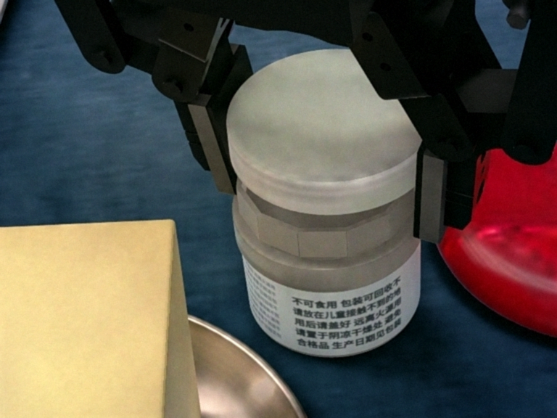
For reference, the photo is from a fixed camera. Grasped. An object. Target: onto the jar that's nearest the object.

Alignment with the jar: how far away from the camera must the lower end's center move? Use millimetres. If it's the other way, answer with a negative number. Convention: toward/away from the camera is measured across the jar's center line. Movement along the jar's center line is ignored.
-0.6
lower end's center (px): (333, 144)
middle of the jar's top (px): (325, 170)
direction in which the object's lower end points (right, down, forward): [0.06, 0.73, 0.68]
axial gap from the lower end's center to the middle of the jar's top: 7.9 mm
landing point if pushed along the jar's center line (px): (334, 168)
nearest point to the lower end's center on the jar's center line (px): (323, 146)
